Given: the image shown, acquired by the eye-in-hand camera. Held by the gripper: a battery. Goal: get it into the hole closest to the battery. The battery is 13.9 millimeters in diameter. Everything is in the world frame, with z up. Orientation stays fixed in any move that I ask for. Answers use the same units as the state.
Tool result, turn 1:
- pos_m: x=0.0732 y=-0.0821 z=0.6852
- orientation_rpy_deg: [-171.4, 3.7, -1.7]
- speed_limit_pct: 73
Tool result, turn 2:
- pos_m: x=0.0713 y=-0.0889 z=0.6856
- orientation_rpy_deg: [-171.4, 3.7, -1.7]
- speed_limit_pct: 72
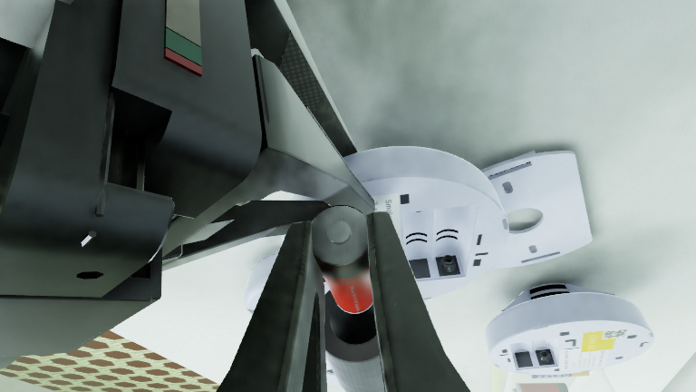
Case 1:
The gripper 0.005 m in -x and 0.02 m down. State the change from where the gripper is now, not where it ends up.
x=-0.0050 y=0.0000 z=-0.0200

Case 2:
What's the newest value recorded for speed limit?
72%

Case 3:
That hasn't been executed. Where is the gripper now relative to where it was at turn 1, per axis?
x=-0.0019 y=-0.0068 z=0.0004
